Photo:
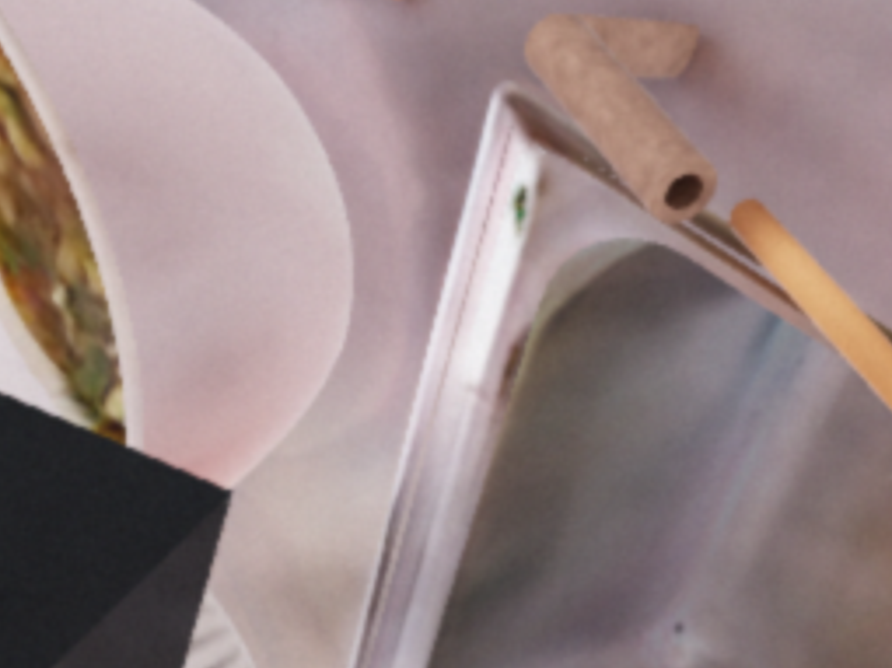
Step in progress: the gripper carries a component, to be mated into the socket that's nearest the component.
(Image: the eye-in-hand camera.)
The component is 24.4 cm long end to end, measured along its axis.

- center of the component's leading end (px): (742, 211)
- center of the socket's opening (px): (684, 191)
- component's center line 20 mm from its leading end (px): (808, 284)
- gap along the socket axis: 10.2 mm
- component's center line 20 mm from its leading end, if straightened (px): (807, 284)
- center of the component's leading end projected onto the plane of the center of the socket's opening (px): (711, 176)
